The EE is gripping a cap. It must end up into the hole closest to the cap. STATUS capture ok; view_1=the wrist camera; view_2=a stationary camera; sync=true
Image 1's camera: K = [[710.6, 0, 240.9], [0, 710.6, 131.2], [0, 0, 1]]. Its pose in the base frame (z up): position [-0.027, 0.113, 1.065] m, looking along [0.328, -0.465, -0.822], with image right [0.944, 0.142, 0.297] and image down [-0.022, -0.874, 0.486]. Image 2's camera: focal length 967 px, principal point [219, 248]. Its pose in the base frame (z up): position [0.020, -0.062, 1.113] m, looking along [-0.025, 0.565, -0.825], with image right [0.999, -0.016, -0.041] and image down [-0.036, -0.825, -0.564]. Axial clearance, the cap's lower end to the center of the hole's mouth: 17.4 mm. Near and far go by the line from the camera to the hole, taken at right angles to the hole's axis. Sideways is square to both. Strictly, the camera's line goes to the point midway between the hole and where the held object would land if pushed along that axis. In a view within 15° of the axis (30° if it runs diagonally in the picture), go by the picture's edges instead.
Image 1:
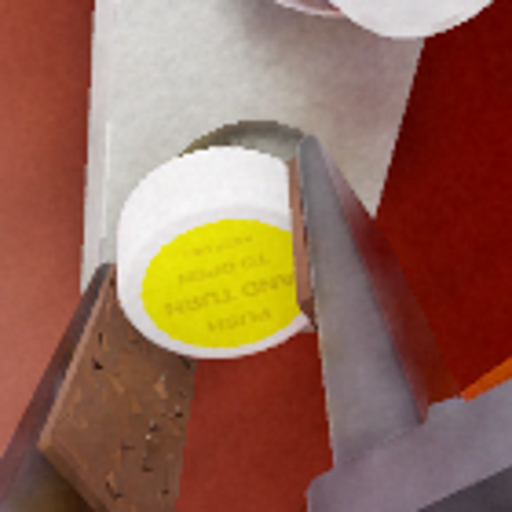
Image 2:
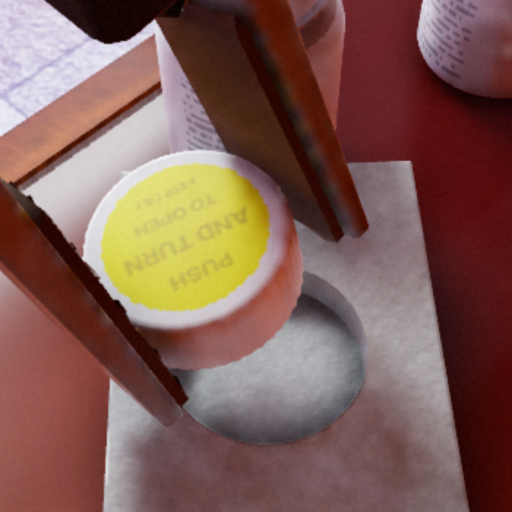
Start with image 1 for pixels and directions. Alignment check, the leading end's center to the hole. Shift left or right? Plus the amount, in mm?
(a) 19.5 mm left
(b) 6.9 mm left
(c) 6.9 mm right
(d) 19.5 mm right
c
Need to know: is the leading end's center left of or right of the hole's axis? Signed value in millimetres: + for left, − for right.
6.9
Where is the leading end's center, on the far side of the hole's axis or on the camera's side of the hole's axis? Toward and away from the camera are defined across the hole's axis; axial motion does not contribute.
Camera's side
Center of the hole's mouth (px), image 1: [243, 201]
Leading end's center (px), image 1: [219, 230]
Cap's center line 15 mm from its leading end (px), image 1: [229, 287]
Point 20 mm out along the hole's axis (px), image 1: [274, 259]
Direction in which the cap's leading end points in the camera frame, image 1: [-0.13, -0.53, 0.84]
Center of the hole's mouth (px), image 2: [264, 348]
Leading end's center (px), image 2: [203, 276]
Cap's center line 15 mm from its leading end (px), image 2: [184, 234]
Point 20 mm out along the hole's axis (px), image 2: [264, 294]
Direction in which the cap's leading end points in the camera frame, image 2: [0.20, 0.51, 0.84]
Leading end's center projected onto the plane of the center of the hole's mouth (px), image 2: [207, 323]
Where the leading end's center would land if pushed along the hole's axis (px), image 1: [196, 180]
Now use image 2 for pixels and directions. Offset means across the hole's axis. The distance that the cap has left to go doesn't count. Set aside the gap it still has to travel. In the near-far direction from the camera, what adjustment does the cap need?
Move it nearer the camera.
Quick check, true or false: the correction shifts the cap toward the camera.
True
